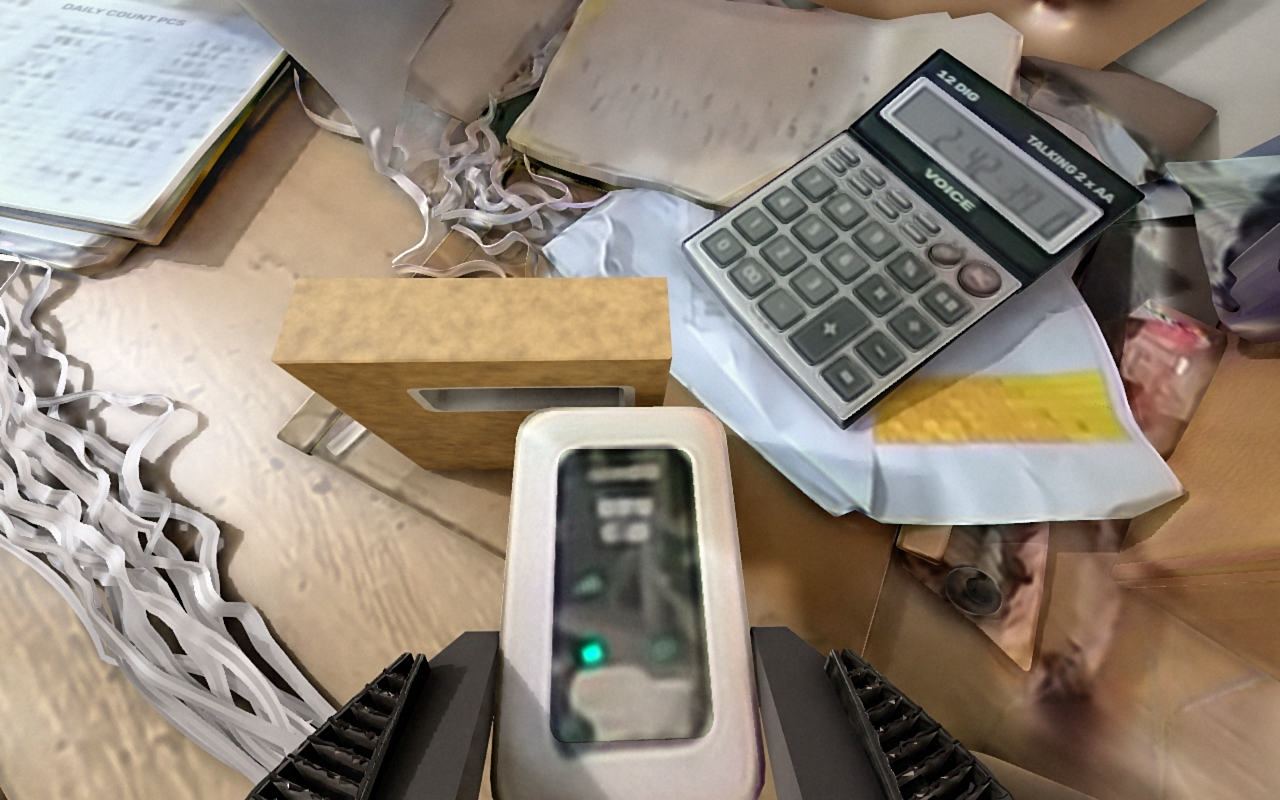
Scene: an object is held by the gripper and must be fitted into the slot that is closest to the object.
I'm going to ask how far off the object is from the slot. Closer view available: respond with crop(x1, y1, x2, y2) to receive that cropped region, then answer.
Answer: crop(200, 70, 930, 800)
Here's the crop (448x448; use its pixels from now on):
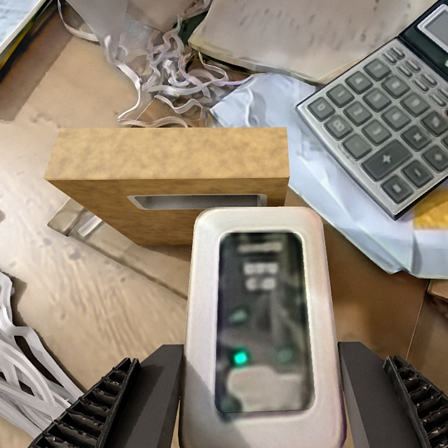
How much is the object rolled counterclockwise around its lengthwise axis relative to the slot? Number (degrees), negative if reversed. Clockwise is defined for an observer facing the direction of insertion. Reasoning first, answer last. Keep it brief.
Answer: Across its leading end, its midline runs from [207, 210] to [308, 209]
Matched to the slot, that would run from [207, 210] to [308, 209]
So it's rolled about 0°
Answer: 0
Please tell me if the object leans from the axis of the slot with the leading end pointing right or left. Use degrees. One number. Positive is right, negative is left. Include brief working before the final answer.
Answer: Leading end at [258, 209]
50 mm back along its center line: [260, 317]
If it were straight, that would be at [260, 317]
The difference has a component of 0.6 px right
At about 2.31 px/mm, that's 0.6 / 2.31 = 0.3 mm
Its tail end leans asin(0.3 / 50) = 0° that way
Answer: 0
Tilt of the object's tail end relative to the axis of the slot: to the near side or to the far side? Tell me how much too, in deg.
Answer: far side, 2°
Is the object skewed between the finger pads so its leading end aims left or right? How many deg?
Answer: left, 1°
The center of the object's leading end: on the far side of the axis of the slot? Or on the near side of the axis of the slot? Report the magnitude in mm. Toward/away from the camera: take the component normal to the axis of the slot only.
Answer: near side, 6.4 mm
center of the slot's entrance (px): [200, 202]
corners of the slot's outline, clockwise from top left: [132, 195], [261, 194], [260, 207], [145, 209]
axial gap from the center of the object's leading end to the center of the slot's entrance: 6.2 mm
